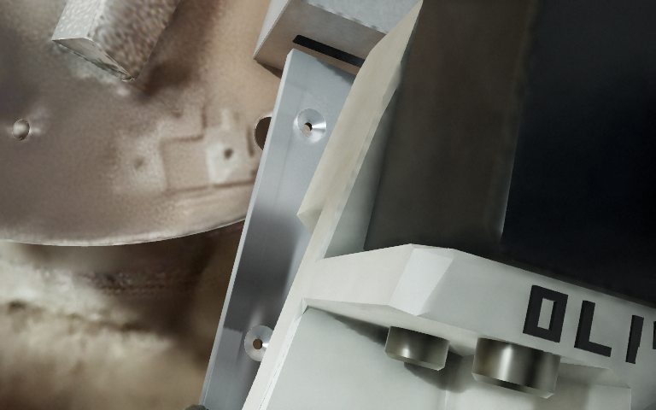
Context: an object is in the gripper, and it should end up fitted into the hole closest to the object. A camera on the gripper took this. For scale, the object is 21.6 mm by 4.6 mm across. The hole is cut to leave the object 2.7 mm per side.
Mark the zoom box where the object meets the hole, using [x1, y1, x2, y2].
[120, 0, 500, 380]
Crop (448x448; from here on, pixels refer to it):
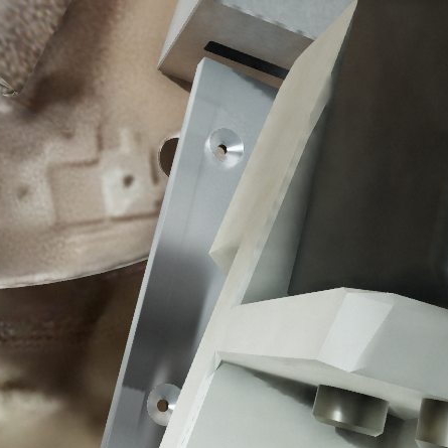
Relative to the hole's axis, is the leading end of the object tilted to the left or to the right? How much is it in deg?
4° left
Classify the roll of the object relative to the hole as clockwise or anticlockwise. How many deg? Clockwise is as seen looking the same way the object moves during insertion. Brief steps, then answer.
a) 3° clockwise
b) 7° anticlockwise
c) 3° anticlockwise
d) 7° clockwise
Across its leading end, its midline runs from (201, 59) to (276, 92)
Matched to the hole, that would run from (199, 62) to (278, 90)
So it's rolled about 7° clockwise
Final answer: d
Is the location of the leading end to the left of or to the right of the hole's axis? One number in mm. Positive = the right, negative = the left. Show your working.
Leading end at (239, 76), hole at (256, 63)
Gap along the axis ≈ 4.5 mm
Pushed straight in, it lands at (244, 59)
Its miss has a component of 12.2 px to the left
Scale that way ≈ 3.95 px/mm
Offset = 12.2 / 3.95 = 3.1 mm
Final answer: -3.1
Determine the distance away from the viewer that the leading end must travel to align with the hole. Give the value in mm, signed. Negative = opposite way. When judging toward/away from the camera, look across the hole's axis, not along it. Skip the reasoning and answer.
0.1
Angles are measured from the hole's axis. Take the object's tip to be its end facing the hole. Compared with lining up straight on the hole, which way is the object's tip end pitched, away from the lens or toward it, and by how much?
Away from the lens, 18°
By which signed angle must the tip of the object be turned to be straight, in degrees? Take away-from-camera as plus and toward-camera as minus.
-18°
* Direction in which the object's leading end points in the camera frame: [0.19, -0.91, 0.36]
